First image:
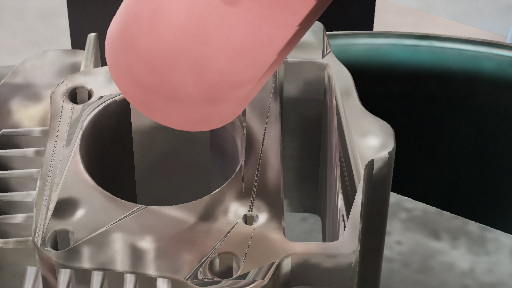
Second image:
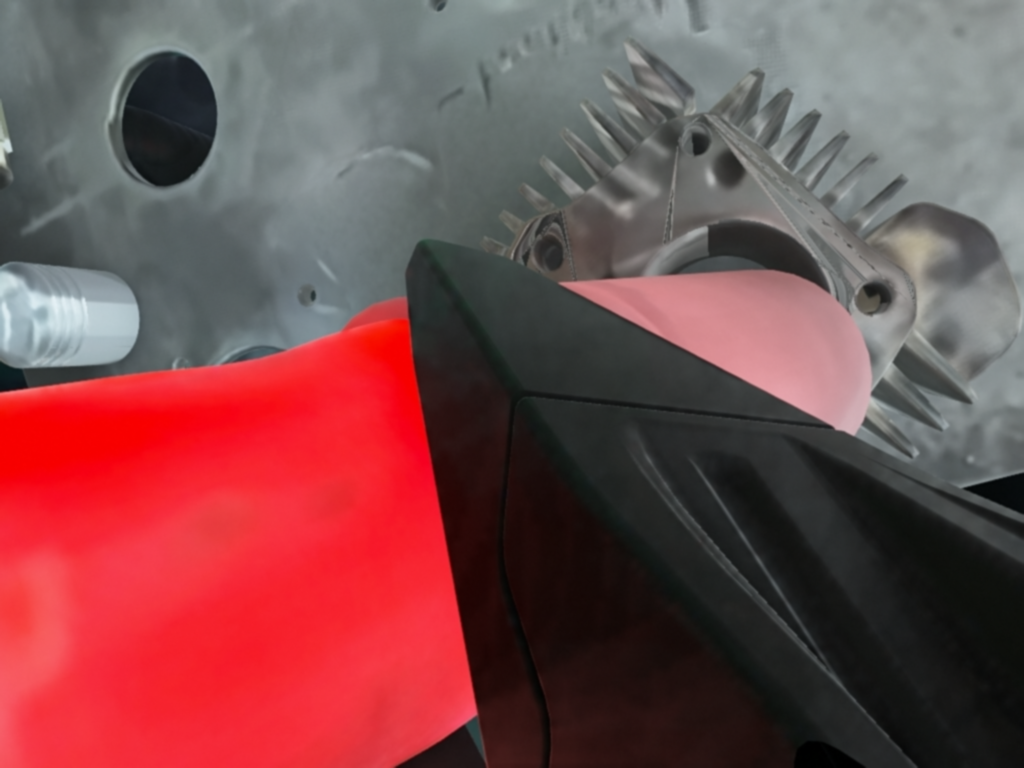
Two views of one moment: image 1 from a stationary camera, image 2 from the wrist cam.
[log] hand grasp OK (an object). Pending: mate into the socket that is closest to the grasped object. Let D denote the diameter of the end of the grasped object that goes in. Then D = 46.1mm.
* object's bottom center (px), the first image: (181,61)
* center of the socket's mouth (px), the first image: (162,144)
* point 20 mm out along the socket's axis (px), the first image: (159,95)
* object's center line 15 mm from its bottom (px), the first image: (199,34)
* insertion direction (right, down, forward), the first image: [-0.01, 0.70, 0.72]
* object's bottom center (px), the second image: (755,375)
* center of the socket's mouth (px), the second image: (726,317)
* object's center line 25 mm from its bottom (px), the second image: (704,395)
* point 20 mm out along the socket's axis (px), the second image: (728,315)
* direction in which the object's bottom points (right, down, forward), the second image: [0.67, -0.16, 0.73]
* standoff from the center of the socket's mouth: 21 mm
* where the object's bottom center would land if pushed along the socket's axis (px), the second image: (750,371)
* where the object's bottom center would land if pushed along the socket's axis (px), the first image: (182,112)
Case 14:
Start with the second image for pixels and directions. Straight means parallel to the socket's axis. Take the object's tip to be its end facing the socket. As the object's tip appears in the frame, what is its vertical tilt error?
Tip tilted up
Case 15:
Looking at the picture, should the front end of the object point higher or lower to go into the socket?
lower
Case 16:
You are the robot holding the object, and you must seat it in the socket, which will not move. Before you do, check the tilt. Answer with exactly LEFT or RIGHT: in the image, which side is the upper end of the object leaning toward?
LEFT
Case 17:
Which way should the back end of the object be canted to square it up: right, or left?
It should be canted right.
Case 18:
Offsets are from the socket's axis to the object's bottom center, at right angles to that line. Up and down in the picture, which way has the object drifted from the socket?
Down
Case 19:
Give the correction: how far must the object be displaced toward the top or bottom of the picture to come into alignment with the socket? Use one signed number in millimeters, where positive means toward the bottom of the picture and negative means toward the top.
-13 mm
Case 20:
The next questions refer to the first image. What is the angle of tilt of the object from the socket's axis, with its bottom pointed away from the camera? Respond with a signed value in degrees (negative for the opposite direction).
16
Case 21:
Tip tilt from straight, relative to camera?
16° away from the camera.
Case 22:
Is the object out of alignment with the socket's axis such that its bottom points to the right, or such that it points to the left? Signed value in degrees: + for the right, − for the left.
-21
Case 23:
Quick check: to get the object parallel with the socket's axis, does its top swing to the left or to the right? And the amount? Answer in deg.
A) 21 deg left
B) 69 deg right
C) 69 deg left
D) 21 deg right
A
